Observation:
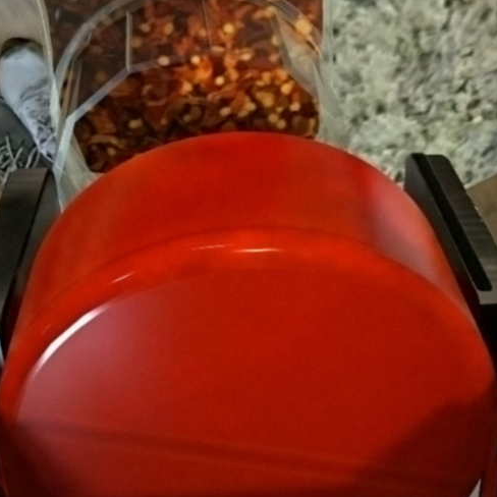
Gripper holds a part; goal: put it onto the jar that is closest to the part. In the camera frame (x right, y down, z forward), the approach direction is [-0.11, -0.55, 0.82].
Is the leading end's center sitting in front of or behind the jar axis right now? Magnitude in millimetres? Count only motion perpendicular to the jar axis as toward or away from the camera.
0 mm
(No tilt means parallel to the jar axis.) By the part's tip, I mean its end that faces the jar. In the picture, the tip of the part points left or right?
right
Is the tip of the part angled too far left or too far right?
Too far right
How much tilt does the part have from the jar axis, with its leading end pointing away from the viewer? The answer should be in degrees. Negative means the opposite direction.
8
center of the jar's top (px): (204, 179)
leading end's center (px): (239, 316)
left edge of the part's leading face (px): (30, 340)
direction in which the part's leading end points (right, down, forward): [-0.05, -0.44, 0.90]
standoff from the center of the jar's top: 30 mm
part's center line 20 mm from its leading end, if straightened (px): (259, 453)
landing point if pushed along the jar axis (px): (218, 177)
